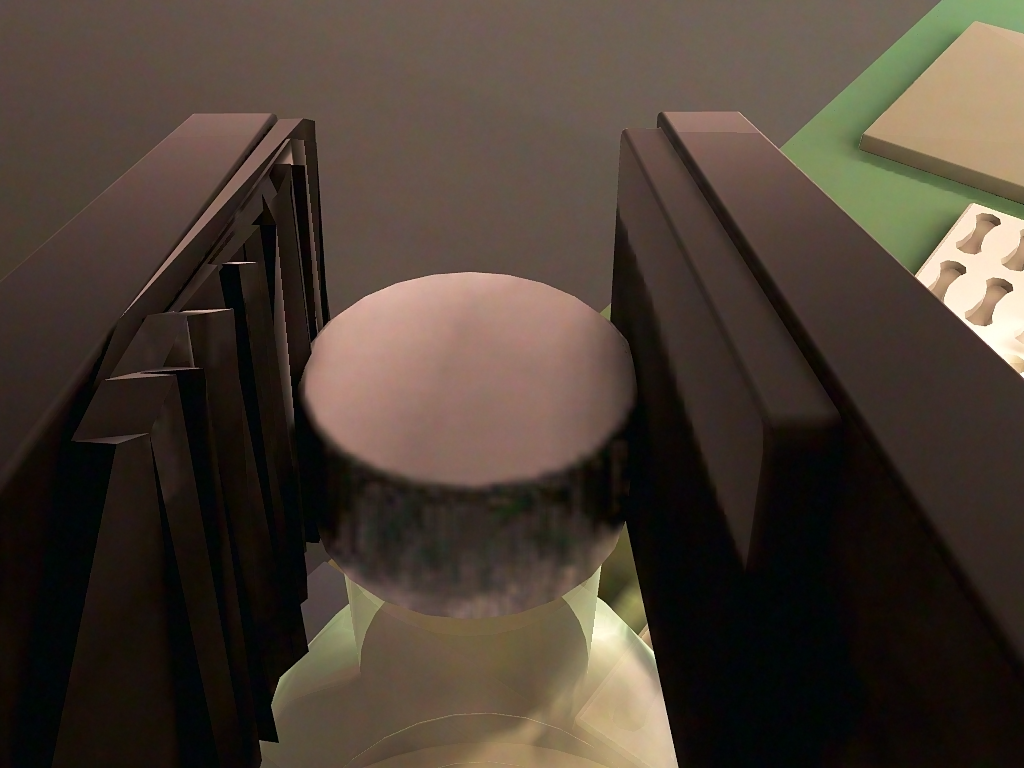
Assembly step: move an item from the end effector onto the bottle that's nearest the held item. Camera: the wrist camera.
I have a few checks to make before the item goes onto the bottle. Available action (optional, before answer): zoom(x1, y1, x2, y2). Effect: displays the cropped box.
zoom(240, 270, 700, 730)
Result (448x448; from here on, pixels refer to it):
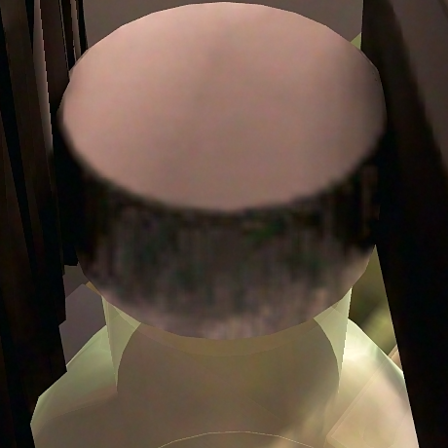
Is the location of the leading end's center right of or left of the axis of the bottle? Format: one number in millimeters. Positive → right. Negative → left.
0
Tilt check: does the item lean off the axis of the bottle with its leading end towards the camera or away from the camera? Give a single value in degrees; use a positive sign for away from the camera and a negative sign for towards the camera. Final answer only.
-2.4
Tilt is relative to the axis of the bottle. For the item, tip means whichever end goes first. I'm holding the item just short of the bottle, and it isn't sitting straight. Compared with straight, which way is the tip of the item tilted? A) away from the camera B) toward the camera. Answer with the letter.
B
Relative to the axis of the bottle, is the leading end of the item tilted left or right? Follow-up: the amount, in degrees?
left, 0.5°
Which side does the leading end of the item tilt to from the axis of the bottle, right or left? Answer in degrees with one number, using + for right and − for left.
-0.5
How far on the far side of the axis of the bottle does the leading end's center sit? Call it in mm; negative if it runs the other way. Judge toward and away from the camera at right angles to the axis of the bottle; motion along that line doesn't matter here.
0
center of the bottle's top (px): (226, 244)
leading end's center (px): (225, 221)
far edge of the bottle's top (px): (224, 150)
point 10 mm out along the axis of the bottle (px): (224, 162)
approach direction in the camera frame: [-0.02, 0.73, 0.68]
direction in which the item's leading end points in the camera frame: [-0.02, 0.76, 0.65]
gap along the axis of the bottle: 3 mm
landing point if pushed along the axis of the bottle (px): (225, 245)
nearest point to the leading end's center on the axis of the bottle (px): (225, 220)
